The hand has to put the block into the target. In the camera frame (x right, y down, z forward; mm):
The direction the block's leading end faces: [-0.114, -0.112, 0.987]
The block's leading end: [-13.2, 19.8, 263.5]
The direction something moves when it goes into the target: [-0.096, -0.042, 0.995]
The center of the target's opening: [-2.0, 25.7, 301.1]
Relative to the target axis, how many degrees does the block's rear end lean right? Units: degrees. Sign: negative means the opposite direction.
+1.0

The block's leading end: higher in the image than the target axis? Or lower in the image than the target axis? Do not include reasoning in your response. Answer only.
higher

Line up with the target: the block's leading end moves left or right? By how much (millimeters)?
15 mm right

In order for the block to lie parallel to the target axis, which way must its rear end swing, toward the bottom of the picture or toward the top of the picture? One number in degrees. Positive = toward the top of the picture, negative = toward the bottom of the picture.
+4.1
